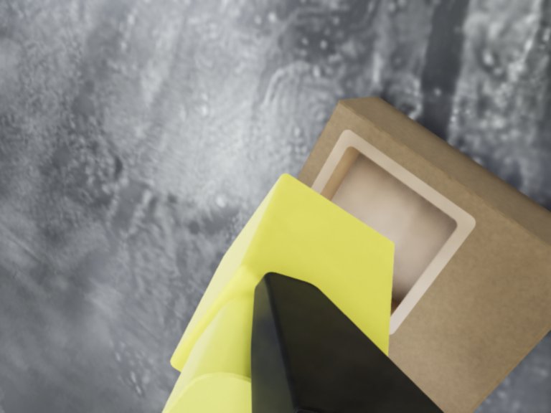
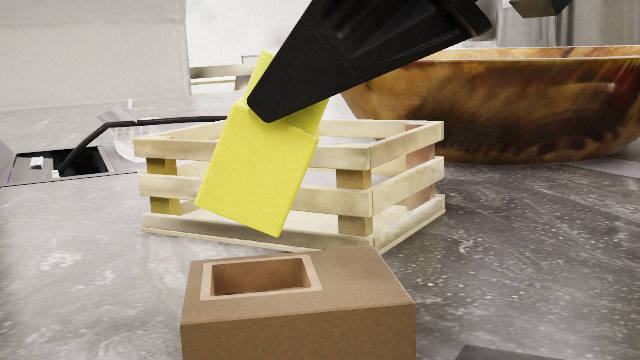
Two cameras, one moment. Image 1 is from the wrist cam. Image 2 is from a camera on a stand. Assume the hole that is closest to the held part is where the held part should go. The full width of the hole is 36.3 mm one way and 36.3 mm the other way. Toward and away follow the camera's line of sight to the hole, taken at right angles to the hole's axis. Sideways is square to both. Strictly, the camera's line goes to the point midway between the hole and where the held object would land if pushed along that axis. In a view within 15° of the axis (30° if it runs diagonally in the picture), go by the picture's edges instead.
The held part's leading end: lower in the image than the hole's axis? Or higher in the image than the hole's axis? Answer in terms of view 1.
Higher

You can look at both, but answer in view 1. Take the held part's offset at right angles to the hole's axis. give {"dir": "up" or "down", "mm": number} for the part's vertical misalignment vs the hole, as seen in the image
{"dir": "up", "mm": 3.9}

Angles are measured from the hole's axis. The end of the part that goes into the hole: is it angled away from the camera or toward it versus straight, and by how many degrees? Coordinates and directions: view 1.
Away from the camera, 7°

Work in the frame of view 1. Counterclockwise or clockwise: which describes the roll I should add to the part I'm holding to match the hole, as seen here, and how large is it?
Counterclockwise, 7°.

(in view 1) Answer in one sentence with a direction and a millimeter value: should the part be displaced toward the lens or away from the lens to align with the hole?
It should be displaced 3.8 mm toward the lens.

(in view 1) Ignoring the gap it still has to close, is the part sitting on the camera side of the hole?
No

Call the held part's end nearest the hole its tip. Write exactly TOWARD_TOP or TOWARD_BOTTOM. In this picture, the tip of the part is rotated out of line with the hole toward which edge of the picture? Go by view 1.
TOWARD_TOP

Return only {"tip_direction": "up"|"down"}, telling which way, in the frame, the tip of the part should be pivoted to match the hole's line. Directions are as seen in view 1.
{"tip_direction": "down"}
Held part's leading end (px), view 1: (305, 252)
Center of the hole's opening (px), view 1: (368, 233)
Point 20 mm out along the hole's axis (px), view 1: (336, 252)
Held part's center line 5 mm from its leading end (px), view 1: (301, 263)
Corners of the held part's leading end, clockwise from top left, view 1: (284, 170), (397, 244), (323, 323), (221, 259)
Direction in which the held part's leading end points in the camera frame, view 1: [0.21, -0.48, 0.85]
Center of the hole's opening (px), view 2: (259, 275)
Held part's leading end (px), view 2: (241, 210)
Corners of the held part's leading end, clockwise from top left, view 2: (207, 185), (283, 215), (278, 238), (193, 204)
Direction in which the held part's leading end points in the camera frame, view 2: [-0.38, 0.90, 0.19]
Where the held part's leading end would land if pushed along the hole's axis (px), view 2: (245, 278)
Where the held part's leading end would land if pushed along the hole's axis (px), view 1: (351, 227)
